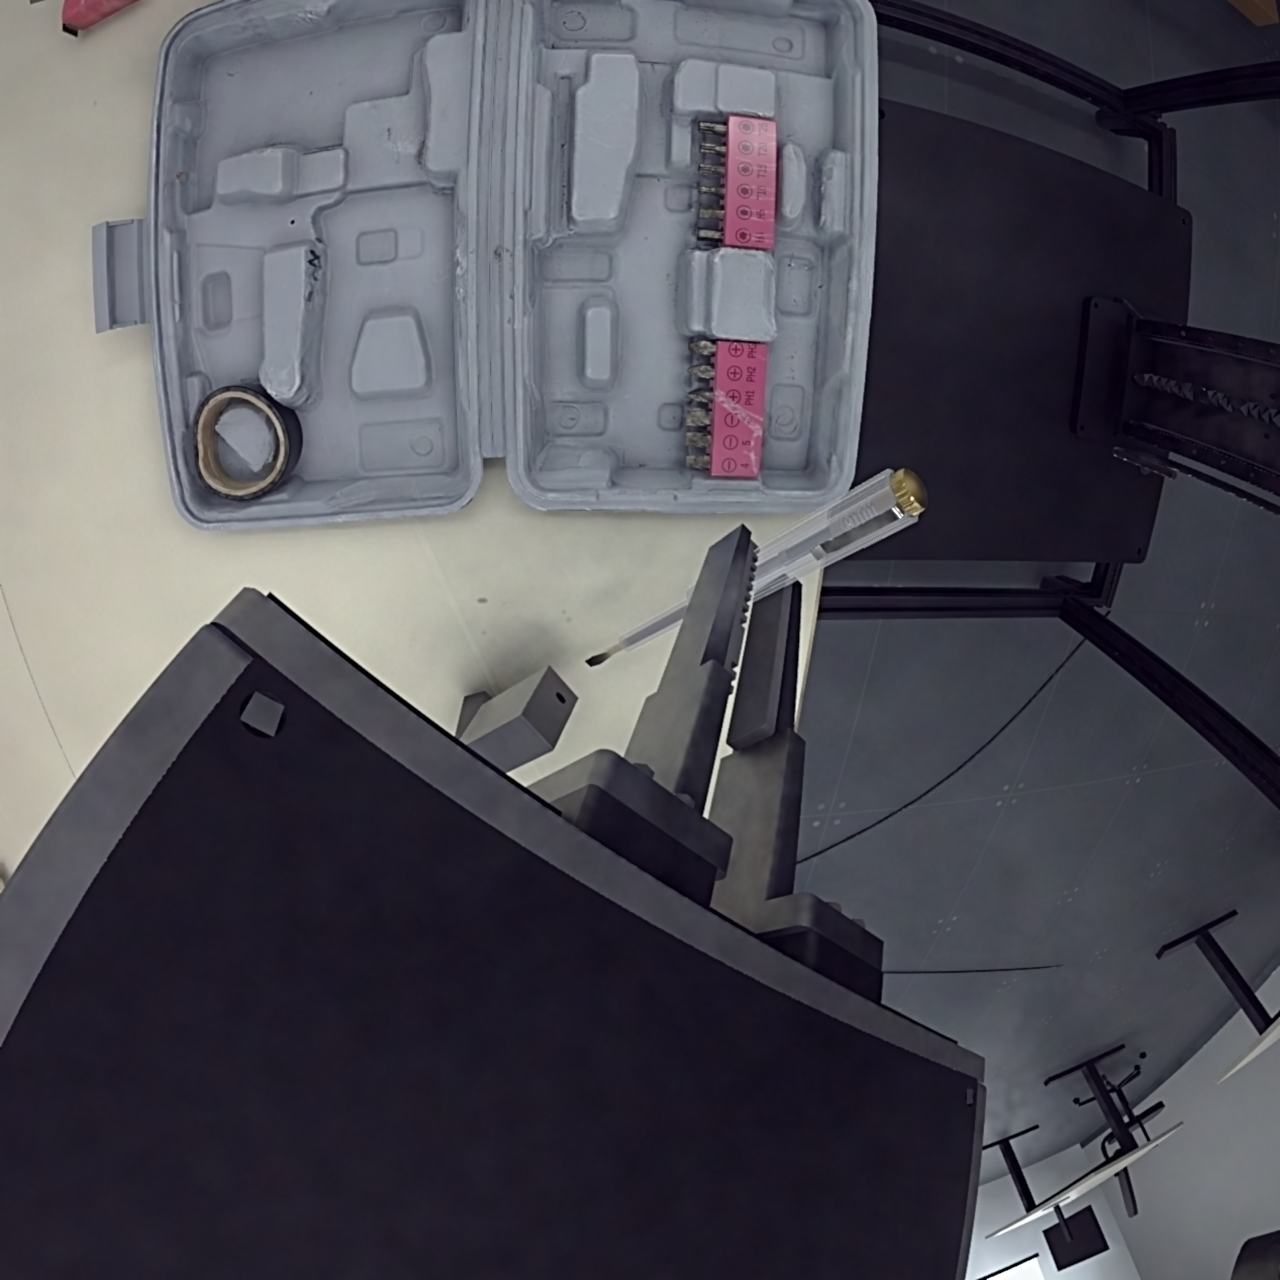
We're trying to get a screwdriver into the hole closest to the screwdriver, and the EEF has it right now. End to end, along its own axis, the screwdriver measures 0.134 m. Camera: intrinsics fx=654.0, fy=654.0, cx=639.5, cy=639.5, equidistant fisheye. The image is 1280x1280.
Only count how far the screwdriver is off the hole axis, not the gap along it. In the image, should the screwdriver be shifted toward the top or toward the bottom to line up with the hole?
Toward the bottom
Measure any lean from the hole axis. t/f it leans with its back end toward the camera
true
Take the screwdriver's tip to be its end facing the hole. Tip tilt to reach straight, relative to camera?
19° toward the camera.
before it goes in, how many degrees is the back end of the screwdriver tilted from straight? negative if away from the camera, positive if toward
+19°
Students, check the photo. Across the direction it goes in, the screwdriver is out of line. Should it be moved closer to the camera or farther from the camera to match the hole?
Closer
